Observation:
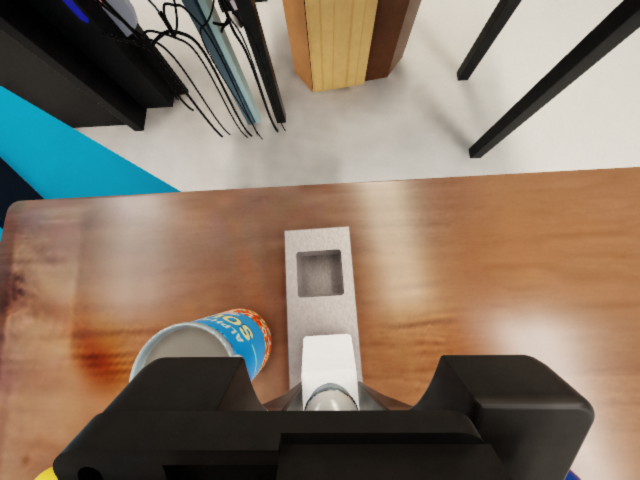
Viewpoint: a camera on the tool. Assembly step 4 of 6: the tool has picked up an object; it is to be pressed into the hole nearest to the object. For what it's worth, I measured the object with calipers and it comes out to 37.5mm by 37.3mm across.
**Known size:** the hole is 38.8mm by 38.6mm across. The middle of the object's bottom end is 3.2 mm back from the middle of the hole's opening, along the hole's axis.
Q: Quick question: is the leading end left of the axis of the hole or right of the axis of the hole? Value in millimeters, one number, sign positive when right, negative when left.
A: 2

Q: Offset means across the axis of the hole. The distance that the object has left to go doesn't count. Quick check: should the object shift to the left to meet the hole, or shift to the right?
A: It should shift to the left.

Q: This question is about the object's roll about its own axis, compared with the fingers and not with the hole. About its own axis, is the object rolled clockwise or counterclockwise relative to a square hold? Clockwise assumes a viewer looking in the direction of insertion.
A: counterclockwise

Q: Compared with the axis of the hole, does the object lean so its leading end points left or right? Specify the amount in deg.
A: left, 2.2 deg

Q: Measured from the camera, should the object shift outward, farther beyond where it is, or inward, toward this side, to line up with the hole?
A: Outward

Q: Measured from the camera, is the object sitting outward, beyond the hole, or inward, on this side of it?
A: Inward

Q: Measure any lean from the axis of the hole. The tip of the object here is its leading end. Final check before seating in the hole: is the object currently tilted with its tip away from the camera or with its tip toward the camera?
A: It is tilted with its tip 4.1° toward the camera.

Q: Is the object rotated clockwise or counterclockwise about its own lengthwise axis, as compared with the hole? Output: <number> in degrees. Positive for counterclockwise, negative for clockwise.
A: 0.1

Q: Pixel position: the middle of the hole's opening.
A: (325, 370)

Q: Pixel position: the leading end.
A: (328, 359)

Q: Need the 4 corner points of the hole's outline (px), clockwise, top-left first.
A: (299, 345), (348, 343), (352, 396), (302, 398)

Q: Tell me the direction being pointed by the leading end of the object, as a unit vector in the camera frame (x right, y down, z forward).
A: [0.02, 0.11, 0.99]

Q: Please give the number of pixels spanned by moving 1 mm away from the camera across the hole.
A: 1.4

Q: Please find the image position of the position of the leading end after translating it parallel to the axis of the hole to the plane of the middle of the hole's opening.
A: (328, 357)

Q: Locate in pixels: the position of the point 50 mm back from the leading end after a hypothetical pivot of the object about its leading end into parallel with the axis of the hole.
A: (327, 390)

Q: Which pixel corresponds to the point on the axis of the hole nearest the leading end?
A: (325, 372)
